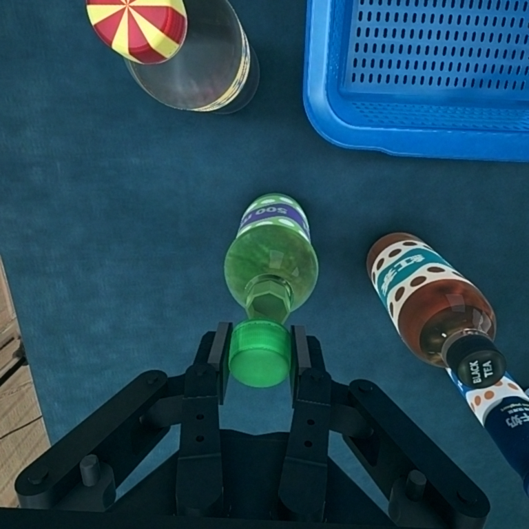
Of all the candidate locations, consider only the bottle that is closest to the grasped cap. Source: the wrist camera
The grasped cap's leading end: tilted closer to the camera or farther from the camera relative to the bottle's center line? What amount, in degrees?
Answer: 14° closer
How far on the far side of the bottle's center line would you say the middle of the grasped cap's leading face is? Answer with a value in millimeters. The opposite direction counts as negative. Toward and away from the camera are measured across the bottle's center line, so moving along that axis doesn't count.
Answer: 3.7
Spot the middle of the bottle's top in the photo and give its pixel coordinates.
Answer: [267, 310]
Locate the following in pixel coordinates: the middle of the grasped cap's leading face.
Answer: [261, 340]
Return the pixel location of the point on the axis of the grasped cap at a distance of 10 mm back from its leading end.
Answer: [260, 355]
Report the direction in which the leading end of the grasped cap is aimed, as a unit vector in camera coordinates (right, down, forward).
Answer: [0.04, -0.57, 0.82]
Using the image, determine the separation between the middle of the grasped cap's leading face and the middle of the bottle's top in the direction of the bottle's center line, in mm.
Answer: 25.0
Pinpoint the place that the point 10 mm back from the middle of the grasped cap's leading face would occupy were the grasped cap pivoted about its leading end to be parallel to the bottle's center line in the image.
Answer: [260, 351]
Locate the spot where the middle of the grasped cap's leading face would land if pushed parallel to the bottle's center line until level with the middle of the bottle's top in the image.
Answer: [263, 316]
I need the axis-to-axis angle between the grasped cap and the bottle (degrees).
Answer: 14
